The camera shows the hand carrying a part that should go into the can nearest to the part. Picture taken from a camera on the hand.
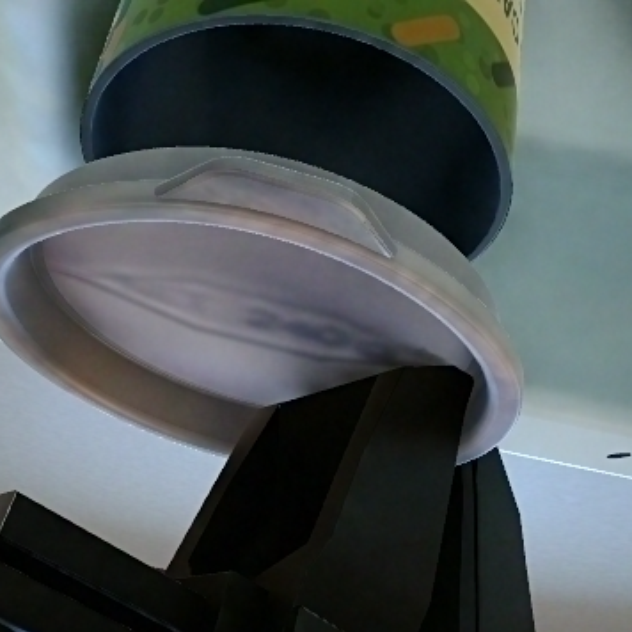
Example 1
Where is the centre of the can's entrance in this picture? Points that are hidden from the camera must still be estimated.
x=291, y=185
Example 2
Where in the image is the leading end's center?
x=261, y=301
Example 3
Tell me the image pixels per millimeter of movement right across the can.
6.8
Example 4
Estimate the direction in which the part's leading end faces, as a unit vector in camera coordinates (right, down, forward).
[0.22, -0.87, 0.44]
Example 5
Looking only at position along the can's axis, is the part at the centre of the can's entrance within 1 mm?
no
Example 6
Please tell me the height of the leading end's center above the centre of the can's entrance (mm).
29 mm
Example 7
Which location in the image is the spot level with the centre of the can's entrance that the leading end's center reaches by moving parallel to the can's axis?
x=298, y=124
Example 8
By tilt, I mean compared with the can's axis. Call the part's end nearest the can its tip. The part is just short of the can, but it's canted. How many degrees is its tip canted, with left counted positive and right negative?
-3°
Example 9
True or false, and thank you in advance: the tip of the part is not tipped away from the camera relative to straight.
True
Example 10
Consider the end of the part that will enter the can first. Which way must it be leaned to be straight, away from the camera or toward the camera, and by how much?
Away from the camera, 4°
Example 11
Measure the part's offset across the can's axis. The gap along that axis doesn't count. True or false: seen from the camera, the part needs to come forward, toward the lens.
False
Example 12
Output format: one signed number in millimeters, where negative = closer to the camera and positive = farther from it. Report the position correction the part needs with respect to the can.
13
